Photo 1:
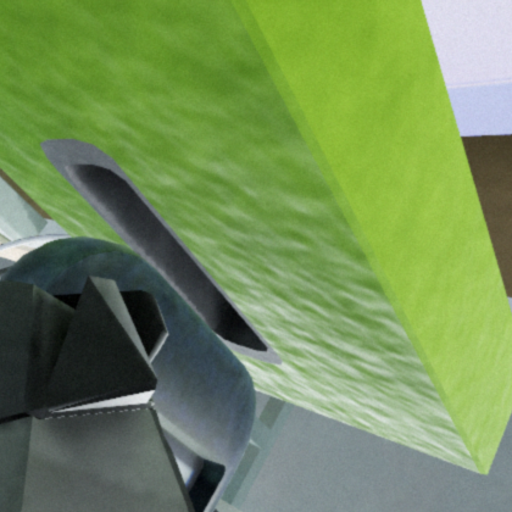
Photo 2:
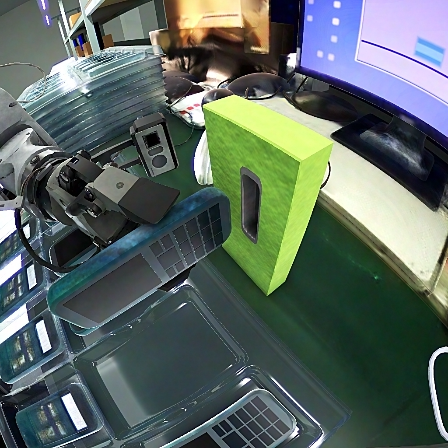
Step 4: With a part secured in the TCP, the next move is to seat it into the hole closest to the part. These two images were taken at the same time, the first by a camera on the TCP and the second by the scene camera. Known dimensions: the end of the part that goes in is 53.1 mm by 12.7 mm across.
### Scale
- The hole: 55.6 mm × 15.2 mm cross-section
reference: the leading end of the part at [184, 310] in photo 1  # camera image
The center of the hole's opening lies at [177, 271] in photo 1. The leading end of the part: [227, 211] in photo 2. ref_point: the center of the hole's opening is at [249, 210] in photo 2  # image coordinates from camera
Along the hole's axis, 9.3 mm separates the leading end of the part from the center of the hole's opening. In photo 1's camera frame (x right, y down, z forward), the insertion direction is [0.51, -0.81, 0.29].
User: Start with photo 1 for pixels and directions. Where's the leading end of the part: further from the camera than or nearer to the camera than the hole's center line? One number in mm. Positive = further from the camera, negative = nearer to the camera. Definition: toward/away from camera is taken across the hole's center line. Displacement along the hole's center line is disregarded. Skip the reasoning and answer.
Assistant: -12.6
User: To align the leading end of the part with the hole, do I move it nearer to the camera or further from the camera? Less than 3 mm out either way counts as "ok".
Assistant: Further
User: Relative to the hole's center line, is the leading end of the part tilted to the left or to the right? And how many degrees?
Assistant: 0°
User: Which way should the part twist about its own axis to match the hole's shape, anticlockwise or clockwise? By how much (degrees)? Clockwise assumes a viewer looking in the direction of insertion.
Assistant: Anticlockwise, 1°
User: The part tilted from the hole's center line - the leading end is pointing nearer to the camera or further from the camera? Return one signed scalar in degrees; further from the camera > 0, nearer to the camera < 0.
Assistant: 0
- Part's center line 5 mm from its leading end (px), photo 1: [168, 336]
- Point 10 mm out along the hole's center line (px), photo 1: [149, 315]
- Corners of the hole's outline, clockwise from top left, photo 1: [55, 163], [112, 164], [274, 356], [220, 339]
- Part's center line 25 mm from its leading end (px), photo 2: [196, 231]
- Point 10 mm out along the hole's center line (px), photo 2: [237, 218]
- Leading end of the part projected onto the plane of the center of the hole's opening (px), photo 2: [237, 204]
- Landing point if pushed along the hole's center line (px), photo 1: [213, 263]
